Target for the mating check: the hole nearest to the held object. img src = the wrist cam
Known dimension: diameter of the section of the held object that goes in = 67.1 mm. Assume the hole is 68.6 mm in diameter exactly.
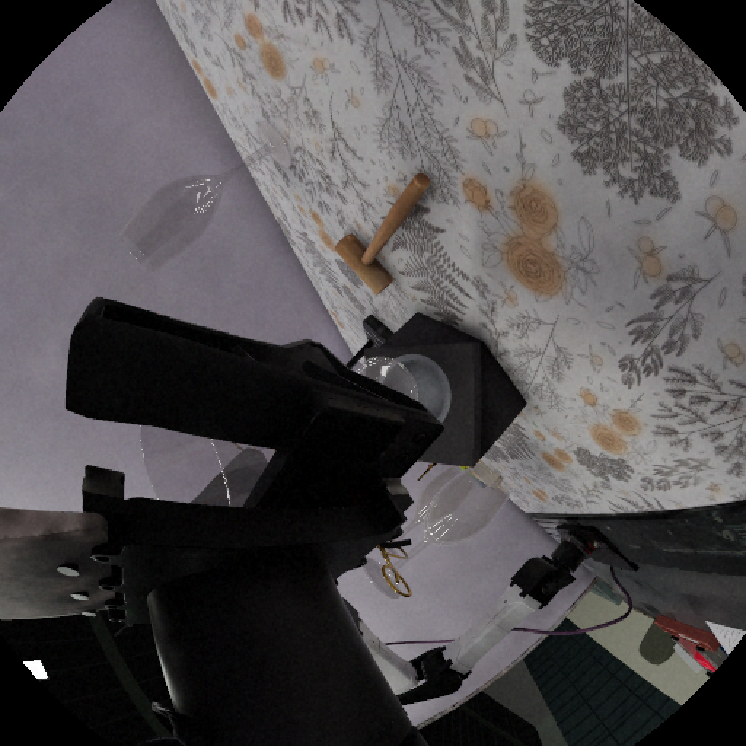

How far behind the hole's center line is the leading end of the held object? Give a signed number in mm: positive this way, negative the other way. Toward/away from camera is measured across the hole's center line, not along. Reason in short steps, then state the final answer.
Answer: Leading end at [381, 394], hole at [411, 395]
Gap along the axis ≈ 41.9 mm
Pushed straight in, it lands at [403, 390]
Its miss has a component of 7.2 px away from the viewer
Scale that way ≈ 0.9 px/mm
Offset = 7.2 / 0.9 = 8.0 mm
Answer: 8.0
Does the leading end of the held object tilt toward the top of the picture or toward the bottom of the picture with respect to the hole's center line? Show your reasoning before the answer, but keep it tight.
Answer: Leading end at [381, 394]
50 mm back along its center line: [355, 405]
If it were straight, that would be at [346, 401]
The difference has a component of 5.3 px toward the bottom of the picture
At about 1.36 px/mm, that's 5.3 / 1.36 = 3.9 mm
Its back end leans asin(3.9 / 50) = 4° that way, so its leading end points toward the top of the picture
Answer: up
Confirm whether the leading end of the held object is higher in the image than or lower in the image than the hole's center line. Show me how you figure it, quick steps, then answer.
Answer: Leading end at [381, 394], hole at [411, 395]
Gap along the axis ≈ 41.9 mm
Pushed straight in, it lands at [403, 390]
Its miss has a component of 6.4 px toward the top of the picture
Scale that way ≈ 1.02 px/mm
Offset = 6.4 / 1.02 = 6.3 mm
Answer: higher
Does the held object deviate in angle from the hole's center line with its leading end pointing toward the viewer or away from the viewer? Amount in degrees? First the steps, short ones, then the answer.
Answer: Leading end at [381, 394]
50 mm back along its center line: [355, 405]
If it were straight, that would be at [346, 401]
The difference has a component of 7.9 px toward the viewer
At about 1.07 px/mm, that's 7.9 / 1.07 = 7.4 mm
Its back end leans asin(7.4 / 50) = 9° that way, so its leading end points away from the viewer
Answer: away, 9°
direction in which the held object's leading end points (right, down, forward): [0.40, -0.09, 0.91]
